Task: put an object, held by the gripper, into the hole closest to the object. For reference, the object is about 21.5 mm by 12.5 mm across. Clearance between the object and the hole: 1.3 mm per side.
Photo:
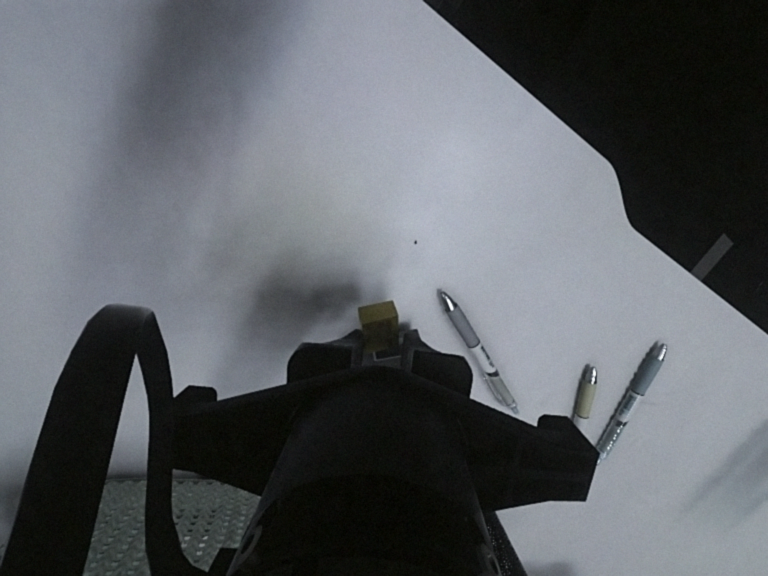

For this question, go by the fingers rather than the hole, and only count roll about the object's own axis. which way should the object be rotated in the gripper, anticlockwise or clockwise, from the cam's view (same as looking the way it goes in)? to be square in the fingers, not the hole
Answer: clockwise

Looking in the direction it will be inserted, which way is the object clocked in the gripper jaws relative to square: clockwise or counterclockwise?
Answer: Counterclockwise

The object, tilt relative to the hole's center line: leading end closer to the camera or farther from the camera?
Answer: farther

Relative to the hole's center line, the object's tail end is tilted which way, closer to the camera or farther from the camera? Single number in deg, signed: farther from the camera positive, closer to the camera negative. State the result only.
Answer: -9

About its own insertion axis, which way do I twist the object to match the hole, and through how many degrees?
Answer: Clockwise, through 4 degrees.

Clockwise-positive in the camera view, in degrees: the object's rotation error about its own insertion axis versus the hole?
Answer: -4°

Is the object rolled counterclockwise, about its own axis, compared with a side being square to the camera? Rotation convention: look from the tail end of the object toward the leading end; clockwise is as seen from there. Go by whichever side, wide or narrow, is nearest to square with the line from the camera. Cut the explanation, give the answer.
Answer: yes

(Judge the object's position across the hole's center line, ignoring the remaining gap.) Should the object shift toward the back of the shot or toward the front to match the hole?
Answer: Toward the back

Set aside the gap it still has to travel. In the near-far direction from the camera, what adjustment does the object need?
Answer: Move it farther from the camera.

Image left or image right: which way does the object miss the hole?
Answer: Image left

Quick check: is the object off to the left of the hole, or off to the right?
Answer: It's off to the left.
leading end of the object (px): (380, 342)
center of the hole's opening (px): (391, 348)
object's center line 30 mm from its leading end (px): (378, 313)
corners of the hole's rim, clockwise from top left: (373, 343), (405, 338), (410, 353), (376, 359)
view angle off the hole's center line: 41°
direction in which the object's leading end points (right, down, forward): [0.03, 0.68, 0.73]
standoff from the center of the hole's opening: 17.9 mm
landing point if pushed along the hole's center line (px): (381, 360)
